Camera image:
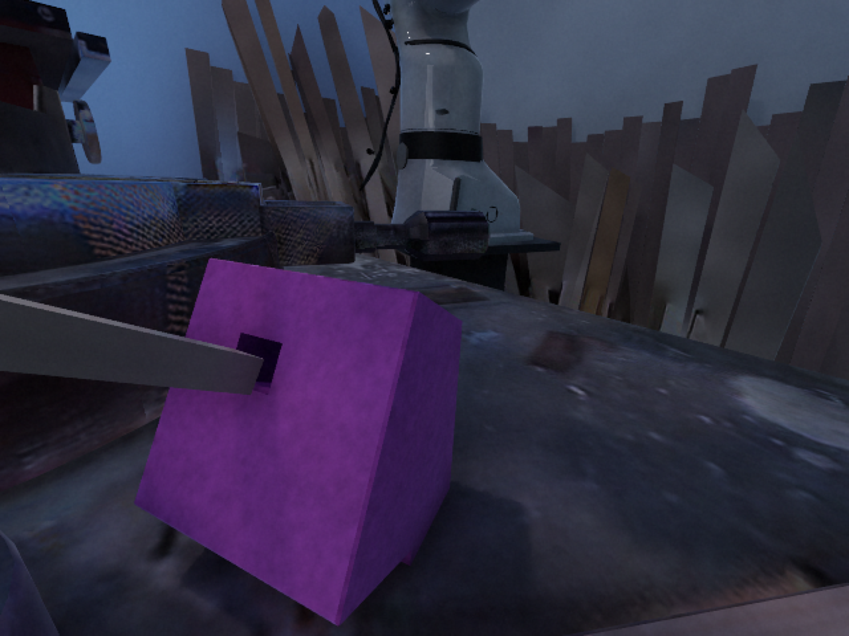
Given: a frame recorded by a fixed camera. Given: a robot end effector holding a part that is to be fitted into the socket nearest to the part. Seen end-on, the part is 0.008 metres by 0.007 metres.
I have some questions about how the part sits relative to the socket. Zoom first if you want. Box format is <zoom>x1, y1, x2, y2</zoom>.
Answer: <zoom>60, 250, 350, 540</zoom>
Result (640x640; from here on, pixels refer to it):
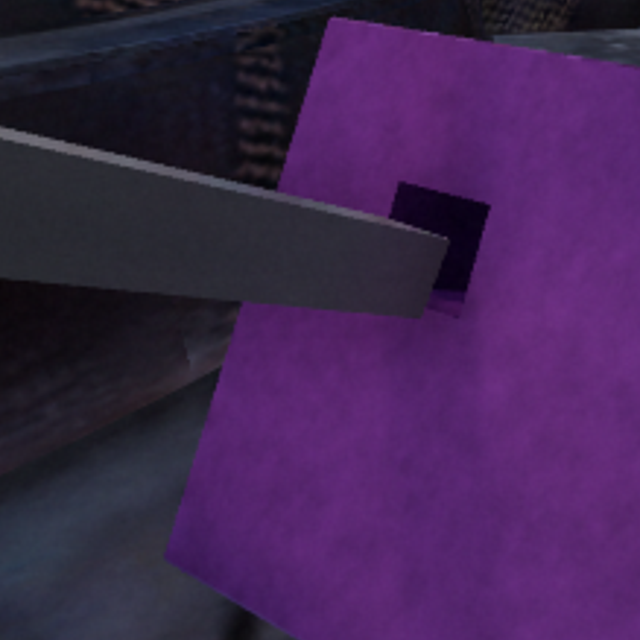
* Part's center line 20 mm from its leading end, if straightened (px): (153, 251)
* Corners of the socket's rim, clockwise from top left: (399, 180), (490, 204), (459, 319), (368, 288)
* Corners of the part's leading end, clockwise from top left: (385, 217), (450, 239), (420, 319), (356, 293)
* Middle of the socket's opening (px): (428, 247)
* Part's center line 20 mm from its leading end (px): (162, 225)
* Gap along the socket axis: 2 mm
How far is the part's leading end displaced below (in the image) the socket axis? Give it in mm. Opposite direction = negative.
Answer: 2
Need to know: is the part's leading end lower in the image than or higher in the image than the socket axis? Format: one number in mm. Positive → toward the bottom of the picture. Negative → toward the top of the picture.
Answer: 2
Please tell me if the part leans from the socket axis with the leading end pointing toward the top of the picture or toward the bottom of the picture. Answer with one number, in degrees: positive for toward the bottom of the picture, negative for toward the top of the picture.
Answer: 5
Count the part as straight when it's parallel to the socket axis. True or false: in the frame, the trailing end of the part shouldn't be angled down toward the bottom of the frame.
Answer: False
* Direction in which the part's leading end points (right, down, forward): [0.33, 0.26, 0.91]
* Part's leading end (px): (402, 266)
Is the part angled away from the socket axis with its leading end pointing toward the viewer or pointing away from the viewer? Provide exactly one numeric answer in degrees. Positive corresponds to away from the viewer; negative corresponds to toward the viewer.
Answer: 1
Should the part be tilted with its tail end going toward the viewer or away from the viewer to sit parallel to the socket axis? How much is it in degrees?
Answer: Away, 1 deg
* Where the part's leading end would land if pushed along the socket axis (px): (424, 268)
